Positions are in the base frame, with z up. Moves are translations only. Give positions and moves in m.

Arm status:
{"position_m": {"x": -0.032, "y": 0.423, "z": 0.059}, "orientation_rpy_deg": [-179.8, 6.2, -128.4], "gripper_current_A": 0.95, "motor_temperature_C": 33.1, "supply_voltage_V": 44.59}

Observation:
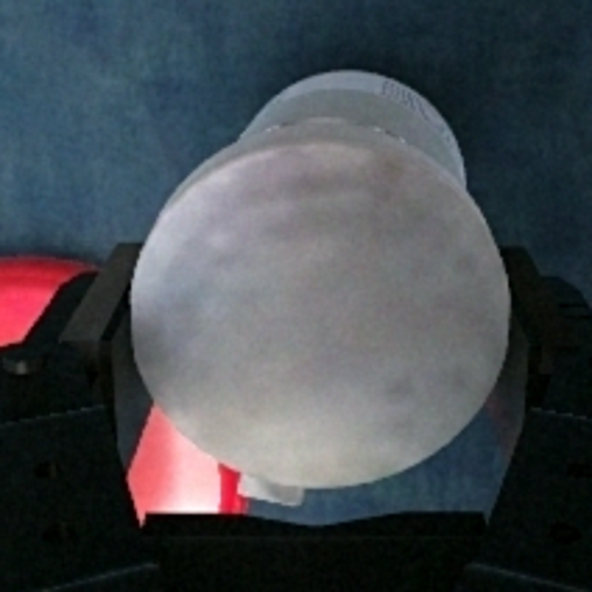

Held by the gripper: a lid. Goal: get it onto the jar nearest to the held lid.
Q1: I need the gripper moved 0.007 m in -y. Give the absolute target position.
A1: {"x": -0.032, "y": 0.416, "z": 0.059}
